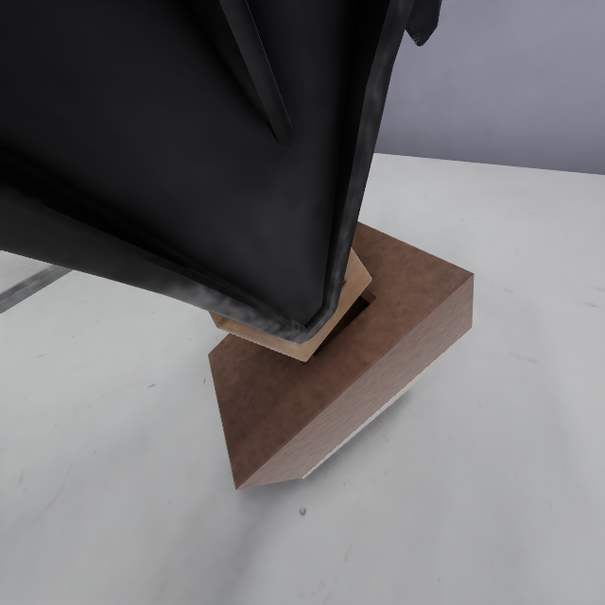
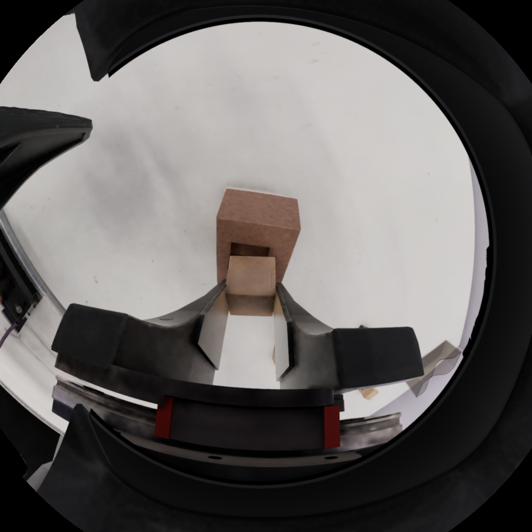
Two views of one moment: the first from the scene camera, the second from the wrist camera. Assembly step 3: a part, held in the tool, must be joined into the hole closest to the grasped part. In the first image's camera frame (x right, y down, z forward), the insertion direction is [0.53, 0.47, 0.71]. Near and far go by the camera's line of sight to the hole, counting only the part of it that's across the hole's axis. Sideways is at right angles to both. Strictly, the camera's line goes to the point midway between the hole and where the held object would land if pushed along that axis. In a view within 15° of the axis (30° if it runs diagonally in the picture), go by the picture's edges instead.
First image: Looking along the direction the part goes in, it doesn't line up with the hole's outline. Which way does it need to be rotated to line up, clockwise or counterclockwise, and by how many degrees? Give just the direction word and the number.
clockwise 7

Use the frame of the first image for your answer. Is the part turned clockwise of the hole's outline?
No.

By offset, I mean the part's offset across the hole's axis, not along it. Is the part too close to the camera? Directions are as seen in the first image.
Yes.

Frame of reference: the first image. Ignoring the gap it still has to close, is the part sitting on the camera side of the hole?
Yes

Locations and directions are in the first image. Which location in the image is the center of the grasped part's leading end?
[308, 297]

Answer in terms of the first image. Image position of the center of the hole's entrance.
[314, 304]

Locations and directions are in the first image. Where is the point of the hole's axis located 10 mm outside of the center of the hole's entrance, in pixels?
[300, 290]

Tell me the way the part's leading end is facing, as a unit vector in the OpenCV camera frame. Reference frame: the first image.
[0.55, 0.41, 0.73]

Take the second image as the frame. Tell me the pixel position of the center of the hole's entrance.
[248, 259]

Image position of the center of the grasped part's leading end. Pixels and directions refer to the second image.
[252, 269]

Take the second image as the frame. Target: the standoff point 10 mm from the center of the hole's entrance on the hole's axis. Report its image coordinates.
[247, 270]

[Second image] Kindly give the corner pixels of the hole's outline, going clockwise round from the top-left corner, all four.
[228, 241], [273, 248], [266, 275], [227, 269]

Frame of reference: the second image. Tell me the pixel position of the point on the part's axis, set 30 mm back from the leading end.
[250, 306]

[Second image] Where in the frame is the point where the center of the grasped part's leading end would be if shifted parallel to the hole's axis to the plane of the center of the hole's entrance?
[253, 259]

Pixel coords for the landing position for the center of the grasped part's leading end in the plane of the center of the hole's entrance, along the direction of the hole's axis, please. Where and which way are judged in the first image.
[321, 309]
